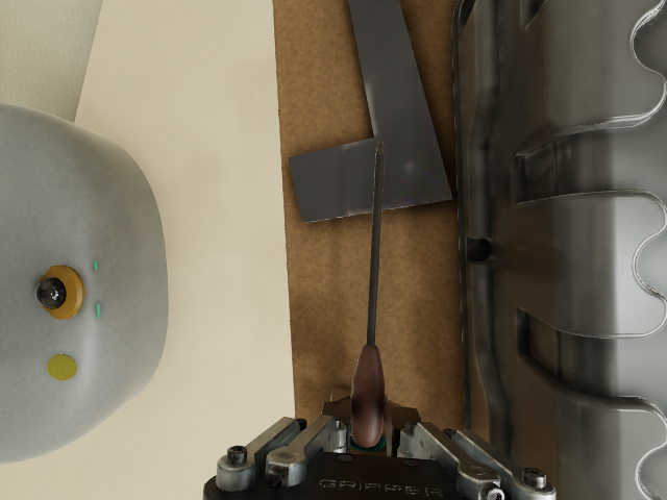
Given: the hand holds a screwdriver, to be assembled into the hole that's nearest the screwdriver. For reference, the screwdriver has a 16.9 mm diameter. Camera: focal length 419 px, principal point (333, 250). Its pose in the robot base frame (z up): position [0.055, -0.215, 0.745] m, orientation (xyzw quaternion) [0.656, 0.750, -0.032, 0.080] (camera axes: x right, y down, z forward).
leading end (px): (365, 442)
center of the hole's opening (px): (364, 439)
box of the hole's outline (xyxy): [344, 428, 385, 450]
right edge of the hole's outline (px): (385, 443)
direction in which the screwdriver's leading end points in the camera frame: [-0.05, 1.00, 0.05]
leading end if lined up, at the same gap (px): (365, 436)
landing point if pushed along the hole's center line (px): (365, 445)

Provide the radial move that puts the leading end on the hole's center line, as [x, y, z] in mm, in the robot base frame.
[0.0, -0.7, -6.0]

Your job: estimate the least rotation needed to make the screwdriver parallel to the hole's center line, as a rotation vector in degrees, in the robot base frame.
[0, 1, -5]

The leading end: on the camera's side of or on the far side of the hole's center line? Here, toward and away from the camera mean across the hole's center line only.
camera's side

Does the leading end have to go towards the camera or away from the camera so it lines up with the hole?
away

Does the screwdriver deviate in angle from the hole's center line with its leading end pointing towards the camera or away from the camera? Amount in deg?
1° towards

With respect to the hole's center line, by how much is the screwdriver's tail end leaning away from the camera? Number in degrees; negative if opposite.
1

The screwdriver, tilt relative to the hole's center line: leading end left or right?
right

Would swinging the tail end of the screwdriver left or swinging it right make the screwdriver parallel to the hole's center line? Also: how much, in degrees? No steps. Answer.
5° right

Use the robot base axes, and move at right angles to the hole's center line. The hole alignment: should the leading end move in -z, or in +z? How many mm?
6.0 mm -z
